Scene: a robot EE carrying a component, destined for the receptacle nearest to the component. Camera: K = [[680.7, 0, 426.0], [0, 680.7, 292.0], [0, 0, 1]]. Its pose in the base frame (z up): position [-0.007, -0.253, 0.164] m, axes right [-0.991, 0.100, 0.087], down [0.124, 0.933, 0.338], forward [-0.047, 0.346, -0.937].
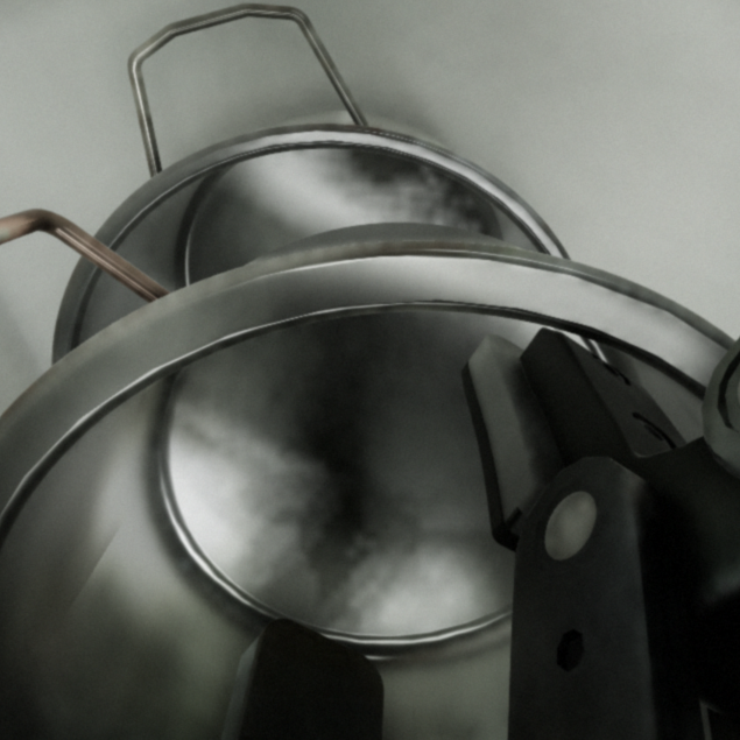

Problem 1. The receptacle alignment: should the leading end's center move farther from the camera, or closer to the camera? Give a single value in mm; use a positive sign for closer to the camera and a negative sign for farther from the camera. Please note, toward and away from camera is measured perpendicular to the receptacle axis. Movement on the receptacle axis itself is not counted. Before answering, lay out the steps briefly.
Leading end at (397, 461), receptacle at (336, 400)
Gap along the axis ≈ 9.3 mm
Pushed straight in, it lands at (395, 432)
Its miss has a component of 33.9 px farther from the camera
Scale that way ≈ 4.86 px/mm
Offset = 33.9 / 4.86 = 7.0 mm
So: 7.0

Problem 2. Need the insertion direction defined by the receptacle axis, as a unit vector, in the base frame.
[0.00, 0.00, -1.00]

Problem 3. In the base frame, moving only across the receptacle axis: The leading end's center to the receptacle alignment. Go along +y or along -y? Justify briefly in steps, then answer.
Move right ≈ -10.6 mm, along [-0.99, 0.12, 0.00]
Move farther from the camera ≈ -7.0 mm, along [0.12, 0.99, 0.00]
y: -10.6 × 0.12 + -7.0 × 0.99 = -8.2 mm
So: -y

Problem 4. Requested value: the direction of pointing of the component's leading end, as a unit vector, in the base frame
[-0.01, 0.01, -1.00]

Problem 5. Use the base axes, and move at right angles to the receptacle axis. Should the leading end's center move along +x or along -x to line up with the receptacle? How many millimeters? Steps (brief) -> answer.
Move right ≈ -10.6 mm, along [-0.99, 0.12, 0.00]
Move farther from the camera ≈ -7.0 mm, along [0.12, 0.99, 0.00]
x: -10.6 × -0.99 + -7.0 × 0.12 = 9.7 mm
So: 9.7 mm +x

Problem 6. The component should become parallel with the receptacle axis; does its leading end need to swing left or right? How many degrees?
1° left

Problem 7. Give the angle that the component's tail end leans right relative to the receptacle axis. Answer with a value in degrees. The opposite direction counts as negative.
-1

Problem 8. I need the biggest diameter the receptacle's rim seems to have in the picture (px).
510

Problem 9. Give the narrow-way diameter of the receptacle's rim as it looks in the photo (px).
448

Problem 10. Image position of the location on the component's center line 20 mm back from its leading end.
(402, 540)

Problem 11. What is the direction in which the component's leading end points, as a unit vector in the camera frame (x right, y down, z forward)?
[-0.07, -0.33, 0.94]

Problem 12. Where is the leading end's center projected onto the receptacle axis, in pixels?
(334, 427)

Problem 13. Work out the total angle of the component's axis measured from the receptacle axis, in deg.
1
